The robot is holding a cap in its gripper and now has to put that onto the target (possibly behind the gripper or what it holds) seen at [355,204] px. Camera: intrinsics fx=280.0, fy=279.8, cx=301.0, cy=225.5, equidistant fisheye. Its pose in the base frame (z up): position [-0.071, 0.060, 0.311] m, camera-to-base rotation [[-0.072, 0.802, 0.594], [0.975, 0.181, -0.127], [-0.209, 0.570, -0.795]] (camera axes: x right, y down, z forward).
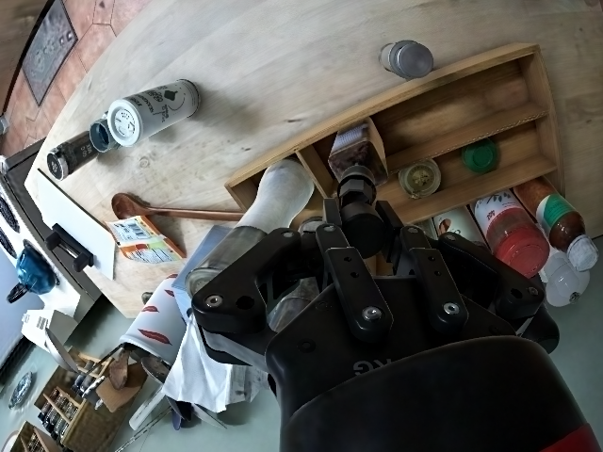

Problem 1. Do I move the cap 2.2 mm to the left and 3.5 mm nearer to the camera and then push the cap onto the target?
Not yet. Swing the cap's rear end 12° to the left and 11° further from the camera, pivoting on its leading end. Then make that move, and push it straight on.

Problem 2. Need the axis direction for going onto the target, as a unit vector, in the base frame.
[0.00, 0.00, -1.00]

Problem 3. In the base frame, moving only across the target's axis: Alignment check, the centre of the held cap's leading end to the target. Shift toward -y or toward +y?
-y

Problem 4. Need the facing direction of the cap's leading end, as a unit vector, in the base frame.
[0.20, -0.19, -0.96]

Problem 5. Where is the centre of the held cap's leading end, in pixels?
[357, 223]

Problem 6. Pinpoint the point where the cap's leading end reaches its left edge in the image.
[334, 223]

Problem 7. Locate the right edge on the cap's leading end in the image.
[379, 224]

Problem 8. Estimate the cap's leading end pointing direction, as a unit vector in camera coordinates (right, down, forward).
[0.00, -0.42, 0.91]

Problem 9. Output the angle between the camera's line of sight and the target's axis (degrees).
30

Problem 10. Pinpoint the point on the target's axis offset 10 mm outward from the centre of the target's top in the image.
[354, 212]

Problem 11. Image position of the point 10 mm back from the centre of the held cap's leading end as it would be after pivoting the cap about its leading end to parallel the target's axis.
[356, 234]

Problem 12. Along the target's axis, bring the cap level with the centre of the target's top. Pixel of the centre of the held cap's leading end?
[358, 209]
